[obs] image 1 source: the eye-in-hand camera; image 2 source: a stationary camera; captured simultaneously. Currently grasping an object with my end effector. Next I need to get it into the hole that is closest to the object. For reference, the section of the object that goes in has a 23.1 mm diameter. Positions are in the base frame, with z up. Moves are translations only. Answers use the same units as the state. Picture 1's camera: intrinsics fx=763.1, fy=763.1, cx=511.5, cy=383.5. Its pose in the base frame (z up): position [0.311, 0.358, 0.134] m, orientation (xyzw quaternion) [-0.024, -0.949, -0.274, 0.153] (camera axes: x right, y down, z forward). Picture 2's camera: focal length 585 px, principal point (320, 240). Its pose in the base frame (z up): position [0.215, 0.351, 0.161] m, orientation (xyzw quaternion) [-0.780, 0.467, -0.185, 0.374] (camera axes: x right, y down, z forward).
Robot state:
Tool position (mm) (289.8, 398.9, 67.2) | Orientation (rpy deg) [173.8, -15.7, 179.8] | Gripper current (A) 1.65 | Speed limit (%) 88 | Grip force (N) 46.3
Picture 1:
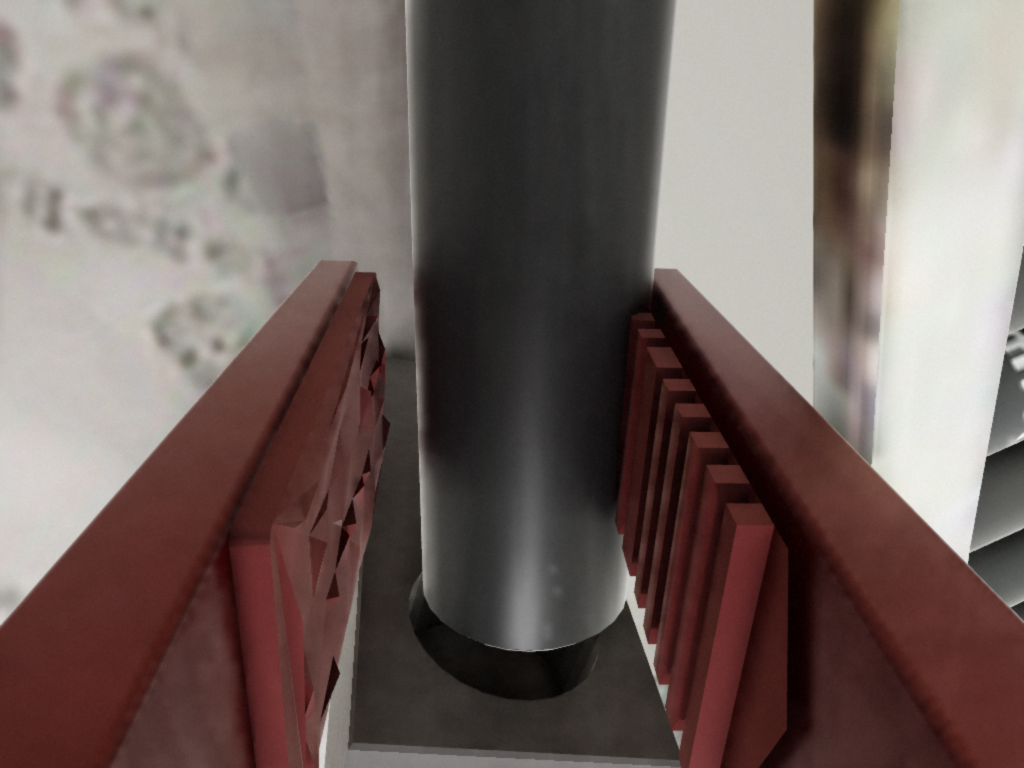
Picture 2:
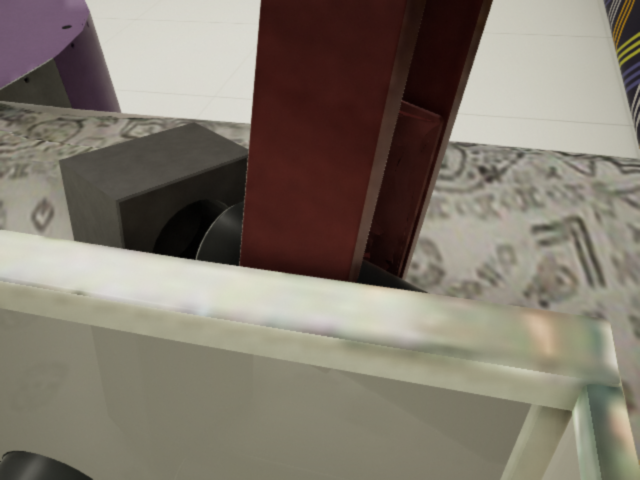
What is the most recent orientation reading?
[173.8, -15.7, 179.8]
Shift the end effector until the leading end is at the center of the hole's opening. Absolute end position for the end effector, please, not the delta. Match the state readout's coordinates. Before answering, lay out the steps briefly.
Now at (289.8, 398.9, 67.2)
Move by (0.4, 9.6, -5.0)
x: 289.8 + 0.4 = 290.2
y: 398.9 + 9.6 = 408.5
z: 67.2 - 5.0 = 62.2
Answer: (290.2, 408.5, 62.2)
